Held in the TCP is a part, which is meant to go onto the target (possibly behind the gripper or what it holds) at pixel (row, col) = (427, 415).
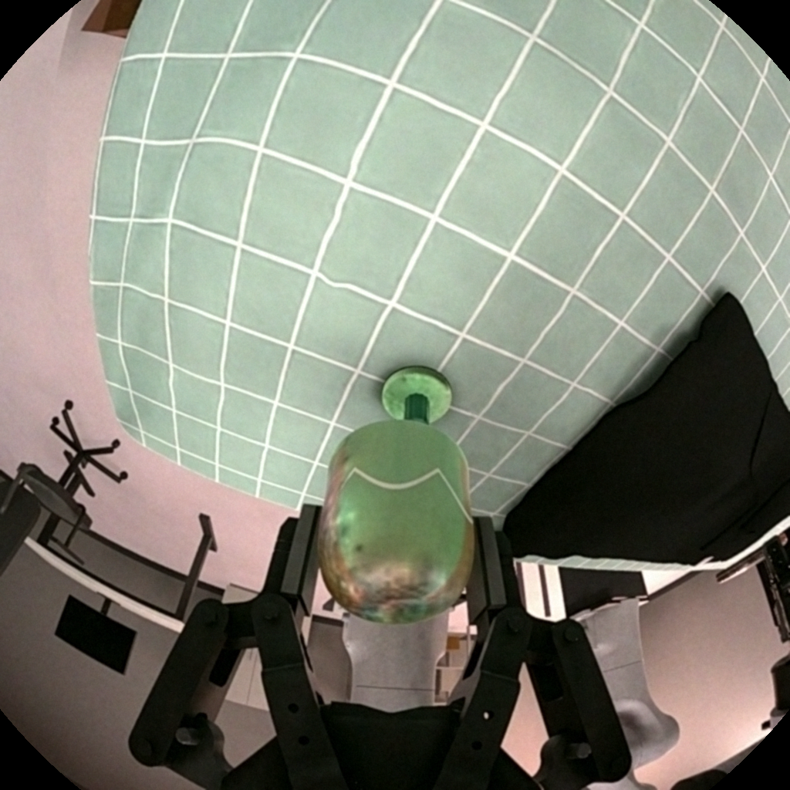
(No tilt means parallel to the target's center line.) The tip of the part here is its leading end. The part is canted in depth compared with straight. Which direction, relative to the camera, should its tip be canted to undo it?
Toward the camera

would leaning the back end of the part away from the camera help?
yes

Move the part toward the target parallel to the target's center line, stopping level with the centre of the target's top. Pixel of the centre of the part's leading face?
(402, 420)

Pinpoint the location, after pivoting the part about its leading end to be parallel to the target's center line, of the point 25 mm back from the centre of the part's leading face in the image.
(394, 529)

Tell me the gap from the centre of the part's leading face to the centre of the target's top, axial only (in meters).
0.0359

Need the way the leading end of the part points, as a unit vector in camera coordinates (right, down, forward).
[0.02, -0.45, 0.89]

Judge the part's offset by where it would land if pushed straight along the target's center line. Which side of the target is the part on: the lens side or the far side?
the lens side

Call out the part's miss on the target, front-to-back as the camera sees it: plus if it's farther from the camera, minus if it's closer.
-4.4 mm

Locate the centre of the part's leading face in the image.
(398, 478)

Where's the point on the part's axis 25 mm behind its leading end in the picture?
(396, 521)

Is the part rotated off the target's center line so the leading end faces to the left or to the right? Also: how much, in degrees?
2 degrees left

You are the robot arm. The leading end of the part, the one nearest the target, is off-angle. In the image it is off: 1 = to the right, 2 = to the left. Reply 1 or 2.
2

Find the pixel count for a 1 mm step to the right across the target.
2.0
